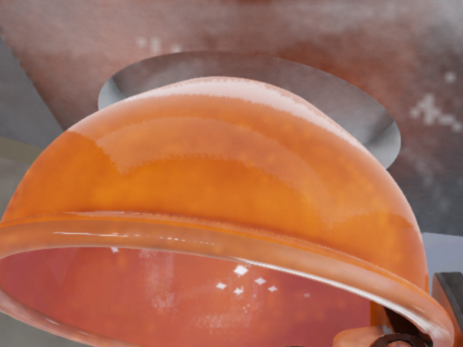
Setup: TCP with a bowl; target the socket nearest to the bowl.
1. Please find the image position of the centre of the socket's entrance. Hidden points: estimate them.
[249, 137]

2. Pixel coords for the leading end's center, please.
[242, 130]

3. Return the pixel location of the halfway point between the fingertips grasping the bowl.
[413, 307]

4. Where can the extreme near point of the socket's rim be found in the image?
[262, 54]

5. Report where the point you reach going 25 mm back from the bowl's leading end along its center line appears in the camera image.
[227, 219]

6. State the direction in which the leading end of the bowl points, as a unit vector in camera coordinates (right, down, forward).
[0.13, -0.93, 0.35]

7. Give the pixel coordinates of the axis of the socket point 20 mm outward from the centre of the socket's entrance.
[239, 206]

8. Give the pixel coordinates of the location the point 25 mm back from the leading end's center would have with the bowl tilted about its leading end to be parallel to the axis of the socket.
[228, 221]

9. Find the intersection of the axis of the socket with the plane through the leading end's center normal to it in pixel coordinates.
[248, 143]

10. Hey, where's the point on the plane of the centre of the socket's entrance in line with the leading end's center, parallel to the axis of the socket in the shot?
[243, 124]

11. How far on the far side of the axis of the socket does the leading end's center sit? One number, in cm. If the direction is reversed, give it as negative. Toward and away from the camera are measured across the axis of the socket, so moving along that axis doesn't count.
-0.7

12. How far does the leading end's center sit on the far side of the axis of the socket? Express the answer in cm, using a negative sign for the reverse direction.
-0.7

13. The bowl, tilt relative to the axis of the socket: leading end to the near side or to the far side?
Far side

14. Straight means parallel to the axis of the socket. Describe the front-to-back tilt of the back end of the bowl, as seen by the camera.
Leaning toward the camera

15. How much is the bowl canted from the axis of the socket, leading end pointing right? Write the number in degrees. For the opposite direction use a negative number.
1

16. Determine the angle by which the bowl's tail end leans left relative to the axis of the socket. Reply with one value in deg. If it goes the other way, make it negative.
1
